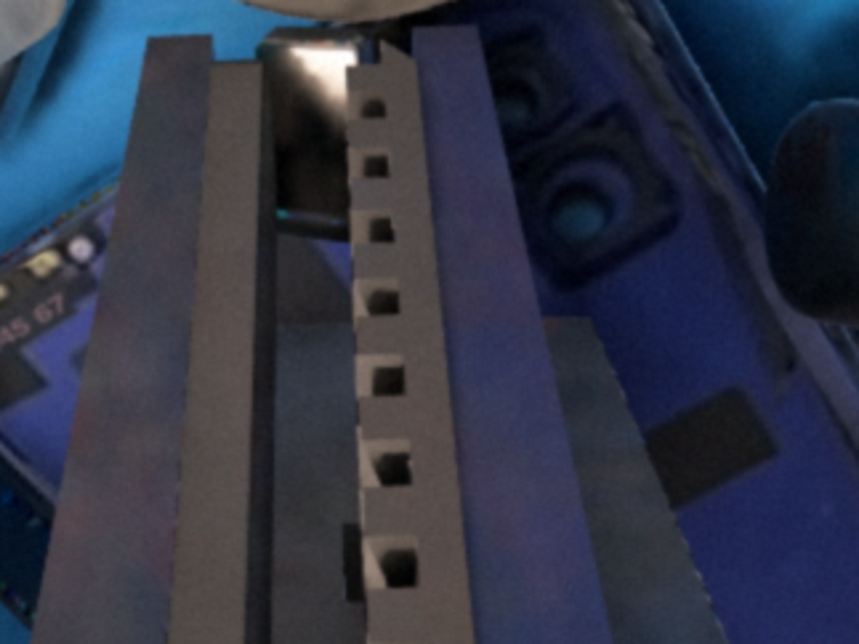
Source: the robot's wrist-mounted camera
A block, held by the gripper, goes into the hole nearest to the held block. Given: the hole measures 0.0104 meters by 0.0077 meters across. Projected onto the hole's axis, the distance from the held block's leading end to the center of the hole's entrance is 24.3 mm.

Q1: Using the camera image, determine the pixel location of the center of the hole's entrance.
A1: [419, 559]
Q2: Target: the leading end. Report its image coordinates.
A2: [321, 230]
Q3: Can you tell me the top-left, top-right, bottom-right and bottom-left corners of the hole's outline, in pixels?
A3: [342, 523], [488, 519], [503, 599], [343, 603]
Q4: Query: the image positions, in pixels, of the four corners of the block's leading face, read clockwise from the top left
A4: [280, 214], [376, 221], [365, 247], [263, 239]
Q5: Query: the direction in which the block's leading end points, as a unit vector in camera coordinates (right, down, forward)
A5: [0.02, 0.94, 0.34]
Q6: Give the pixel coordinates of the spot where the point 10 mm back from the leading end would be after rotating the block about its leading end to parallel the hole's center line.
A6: [315, 77]
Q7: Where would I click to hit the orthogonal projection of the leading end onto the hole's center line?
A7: [418, 238]
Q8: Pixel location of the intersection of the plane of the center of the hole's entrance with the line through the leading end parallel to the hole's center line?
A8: [332, 545]
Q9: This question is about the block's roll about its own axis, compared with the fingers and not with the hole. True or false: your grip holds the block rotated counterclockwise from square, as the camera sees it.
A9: False
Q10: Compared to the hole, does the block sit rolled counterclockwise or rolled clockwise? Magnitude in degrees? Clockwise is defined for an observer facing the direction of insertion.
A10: 13° clockwise
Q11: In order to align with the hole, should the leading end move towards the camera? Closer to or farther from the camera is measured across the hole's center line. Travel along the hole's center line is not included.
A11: yes
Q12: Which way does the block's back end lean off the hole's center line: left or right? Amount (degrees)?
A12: 0°
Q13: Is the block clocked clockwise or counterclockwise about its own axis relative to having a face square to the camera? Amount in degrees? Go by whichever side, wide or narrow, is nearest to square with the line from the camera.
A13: 14° clockwise
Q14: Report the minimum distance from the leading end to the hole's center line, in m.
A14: 0.006
